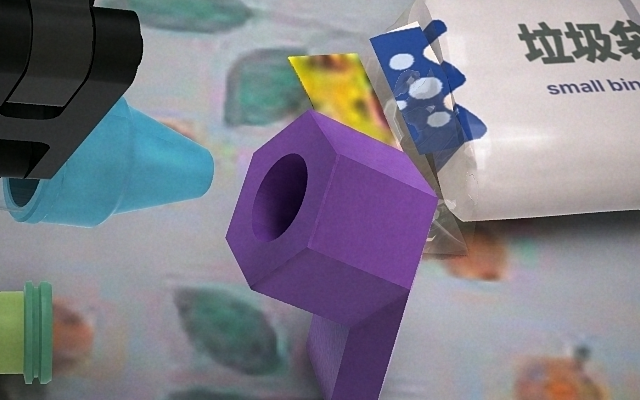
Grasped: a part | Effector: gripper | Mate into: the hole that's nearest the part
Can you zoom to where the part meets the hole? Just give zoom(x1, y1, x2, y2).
zoom(0, 0, 360, 360)
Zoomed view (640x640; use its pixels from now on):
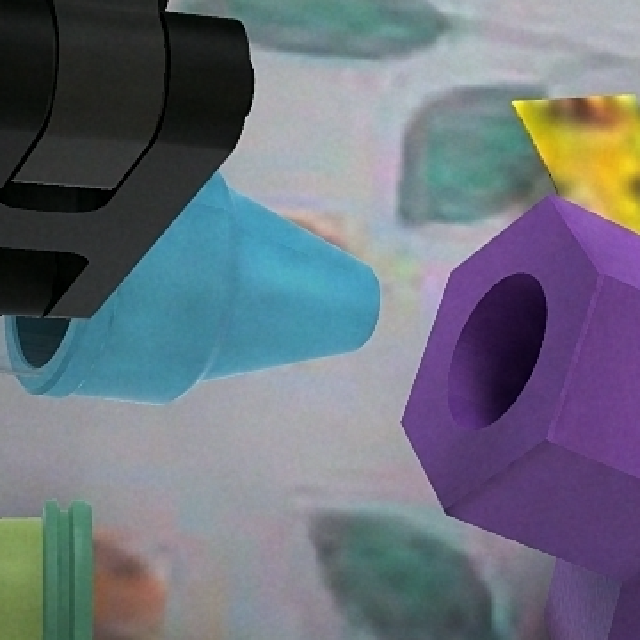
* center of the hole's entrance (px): (496, 351)
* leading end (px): (364, 308)
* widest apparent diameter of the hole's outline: 168 px
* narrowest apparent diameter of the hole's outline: 81 px
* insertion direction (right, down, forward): [0.79, 0.34, 0.51]
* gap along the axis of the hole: 22 mm
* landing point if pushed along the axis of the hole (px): (499, 365)

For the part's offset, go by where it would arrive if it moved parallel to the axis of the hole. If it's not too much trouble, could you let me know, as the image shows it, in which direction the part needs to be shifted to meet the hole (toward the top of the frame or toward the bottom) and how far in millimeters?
Toward the top of the frame, 2 mm

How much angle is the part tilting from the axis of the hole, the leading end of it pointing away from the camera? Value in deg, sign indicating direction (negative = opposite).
-1.1

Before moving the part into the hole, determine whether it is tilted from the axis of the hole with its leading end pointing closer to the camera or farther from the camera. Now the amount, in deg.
1.1° closer

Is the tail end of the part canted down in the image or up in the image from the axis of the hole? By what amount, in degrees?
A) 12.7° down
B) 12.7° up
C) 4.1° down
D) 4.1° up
A

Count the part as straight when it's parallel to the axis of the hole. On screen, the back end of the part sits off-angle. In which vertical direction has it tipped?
Down

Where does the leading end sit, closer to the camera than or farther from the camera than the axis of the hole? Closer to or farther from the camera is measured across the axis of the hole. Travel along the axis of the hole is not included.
closer

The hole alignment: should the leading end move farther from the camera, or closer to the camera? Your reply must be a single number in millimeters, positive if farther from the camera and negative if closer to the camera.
2
